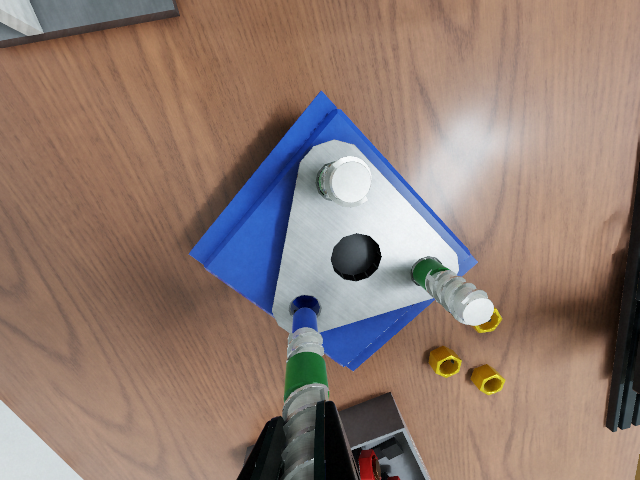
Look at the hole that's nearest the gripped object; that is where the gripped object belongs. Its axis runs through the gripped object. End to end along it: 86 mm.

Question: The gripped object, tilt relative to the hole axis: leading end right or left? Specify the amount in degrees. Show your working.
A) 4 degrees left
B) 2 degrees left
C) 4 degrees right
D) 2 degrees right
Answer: Leading end at (304, 315)
50 mm back along its center line: (306, 388)
If it were straight, that would be at (303, 383)
The difference has a component of 3.1 px right
At about 2.21 px/mm, that's 3.1 / 2.21 = 1.4 mm
Its back end leans asin(1.4 / 50) = 2° that way, so its leading end points left
=> B
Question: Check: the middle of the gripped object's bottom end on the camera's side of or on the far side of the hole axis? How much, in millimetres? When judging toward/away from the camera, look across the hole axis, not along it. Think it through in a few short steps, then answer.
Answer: Leading end at (304, 315), hole at (305, 309)
Gap along the axis ≈ 8.3 mm
Pushed straight in, it lands at (304, 307)
Its miss has a component of 1.2 px towards the camera
Scale that way ≈ 1.22 px/mm
Offset = 1.2 / 1.22 = 1.0 mm
=> 1.0 mm to the camera's side
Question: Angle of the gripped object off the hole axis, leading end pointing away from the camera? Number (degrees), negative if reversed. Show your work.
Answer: If it were straight, the gripped object would be seen about 36° from end-on
It's seen about 39° from end-on
Its back end leans 39 - 36 = 3° away from the camera, so its leading end points towards the camera
=> -3
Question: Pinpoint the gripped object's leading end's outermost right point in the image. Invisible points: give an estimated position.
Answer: (315, 314)
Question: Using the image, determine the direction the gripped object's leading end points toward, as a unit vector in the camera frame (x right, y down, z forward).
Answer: [-0.08, -0.33, 0.94]
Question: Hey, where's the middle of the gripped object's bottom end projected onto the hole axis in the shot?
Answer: (305, 316)
